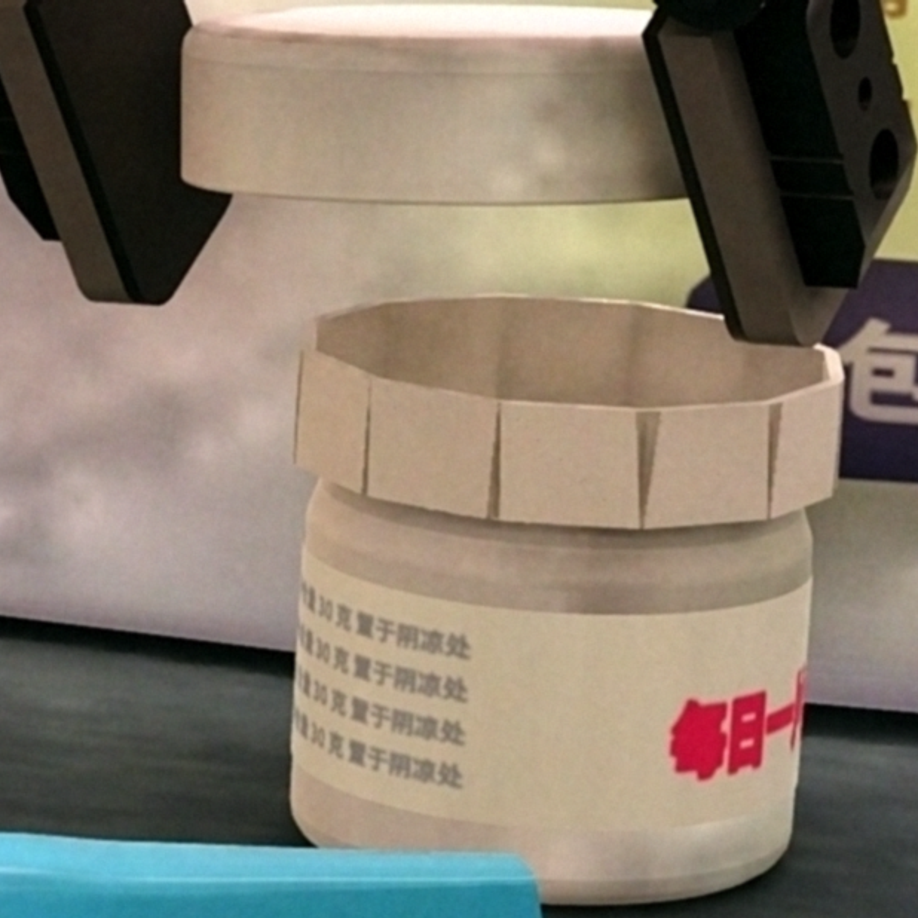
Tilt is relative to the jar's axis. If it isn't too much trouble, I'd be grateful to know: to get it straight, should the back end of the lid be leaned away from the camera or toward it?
Toward
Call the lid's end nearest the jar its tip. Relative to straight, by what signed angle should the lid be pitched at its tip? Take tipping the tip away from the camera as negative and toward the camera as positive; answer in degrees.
-6°
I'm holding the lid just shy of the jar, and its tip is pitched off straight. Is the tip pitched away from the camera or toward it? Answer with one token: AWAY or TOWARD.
TOWARD
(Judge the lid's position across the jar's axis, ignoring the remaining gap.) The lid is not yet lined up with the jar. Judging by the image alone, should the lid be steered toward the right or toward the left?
Toward the right
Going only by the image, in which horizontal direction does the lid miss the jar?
Leftward
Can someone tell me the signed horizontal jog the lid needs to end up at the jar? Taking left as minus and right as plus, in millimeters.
+10.3 mm
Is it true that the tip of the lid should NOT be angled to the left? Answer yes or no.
no
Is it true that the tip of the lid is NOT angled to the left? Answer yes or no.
yes
